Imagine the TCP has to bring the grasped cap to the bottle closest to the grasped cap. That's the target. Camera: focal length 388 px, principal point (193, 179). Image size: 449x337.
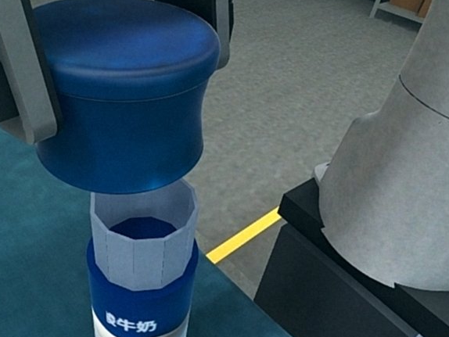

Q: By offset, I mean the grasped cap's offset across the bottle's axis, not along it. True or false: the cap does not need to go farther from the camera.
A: False
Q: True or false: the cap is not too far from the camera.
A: True
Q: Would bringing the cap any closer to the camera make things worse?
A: Yes
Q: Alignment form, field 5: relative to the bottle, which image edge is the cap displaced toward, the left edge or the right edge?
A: Left edge
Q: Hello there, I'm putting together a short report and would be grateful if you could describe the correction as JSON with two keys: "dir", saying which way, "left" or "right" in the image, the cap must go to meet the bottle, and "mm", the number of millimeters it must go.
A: {"dir": "right", "mm": 7.2}
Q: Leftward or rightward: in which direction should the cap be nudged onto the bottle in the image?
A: Rightward
